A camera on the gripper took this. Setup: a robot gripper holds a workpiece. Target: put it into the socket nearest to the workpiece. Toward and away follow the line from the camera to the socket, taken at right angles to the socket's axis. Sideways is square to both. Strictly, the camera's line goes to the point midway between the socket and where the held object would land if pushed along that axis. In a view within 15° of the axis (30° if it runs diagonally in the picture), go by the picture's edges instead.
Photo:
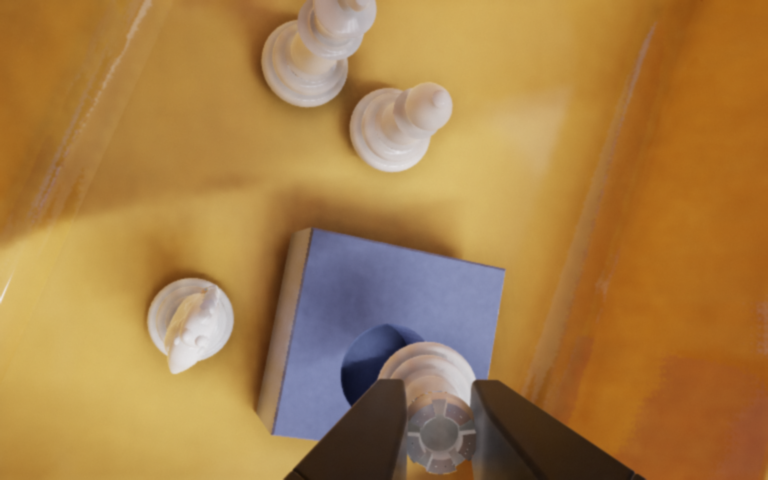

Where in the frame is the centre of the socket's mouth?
[388, 373]

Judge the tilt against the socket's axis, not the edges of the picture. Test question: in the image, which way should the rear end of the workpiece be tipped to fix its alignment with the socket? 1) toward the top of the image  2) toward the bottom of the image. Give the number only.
1

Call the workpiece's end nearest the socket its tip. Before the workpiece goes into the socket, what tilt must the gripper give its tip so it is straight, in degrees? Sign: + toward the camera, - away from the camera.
+13.5°

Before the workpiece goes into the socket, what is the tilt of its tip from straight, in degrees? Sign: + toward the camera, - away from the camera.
-13.5°

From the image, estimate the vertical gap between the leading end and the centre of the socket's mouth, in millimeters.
21.1 mm

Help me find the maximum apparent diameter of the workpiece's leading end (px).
100 px

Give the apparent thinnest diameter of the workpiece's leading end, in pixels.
98 px

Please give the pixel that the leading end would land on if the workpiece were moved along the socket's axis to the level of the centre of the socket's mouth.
[390, 374]

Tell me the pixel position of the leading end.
[425, 390]

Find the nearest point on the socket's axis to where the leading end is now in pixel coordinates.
[424, 388]
